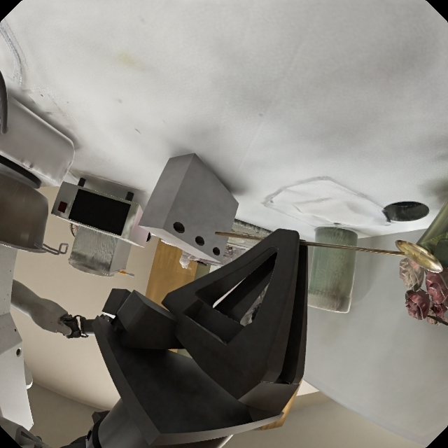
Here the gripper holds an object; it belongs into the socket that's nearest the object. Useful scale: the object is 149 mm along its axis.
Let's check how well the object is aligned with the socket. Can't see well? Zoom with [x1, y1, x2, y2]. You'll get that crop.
[180, 170, 280, 270]
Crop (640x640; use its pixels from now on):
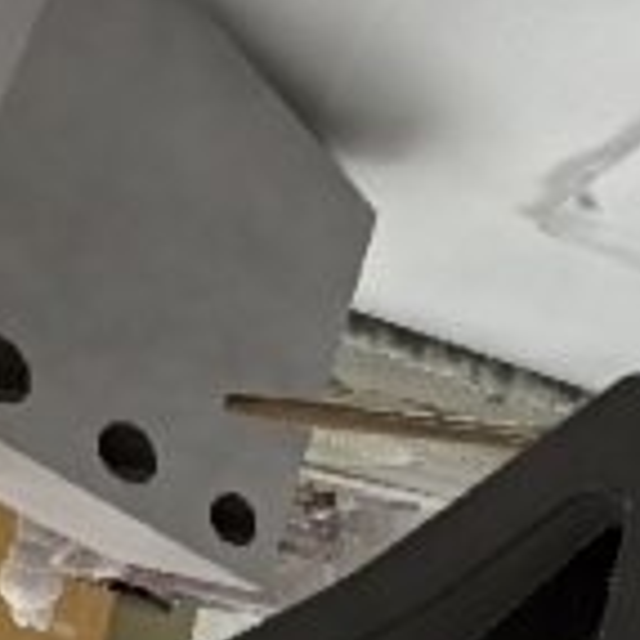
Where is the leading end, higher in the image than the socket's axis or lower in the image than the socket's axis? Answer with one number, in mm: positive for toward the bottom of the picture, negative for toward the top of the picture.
-7.8
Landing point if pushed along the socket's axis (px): (126, 391)
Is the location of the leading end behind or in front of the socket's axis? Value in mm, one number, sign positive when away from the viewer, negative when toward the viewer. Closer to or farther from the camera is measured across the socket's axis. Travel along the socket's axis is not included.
-2.2
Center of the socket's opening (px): (128, 453)
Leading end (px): (229, 404)
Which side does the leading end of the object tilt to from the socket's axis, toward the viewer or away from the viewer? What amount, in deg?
11.8° away
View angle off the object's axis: 42.7°
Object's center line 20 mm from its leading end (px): (351, 419)
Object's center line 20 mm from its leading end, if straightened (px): (373, 421)
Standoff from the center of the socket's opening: 16.4 mm
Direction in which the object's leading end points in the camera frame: [-0.70, -0.05, 0.71]
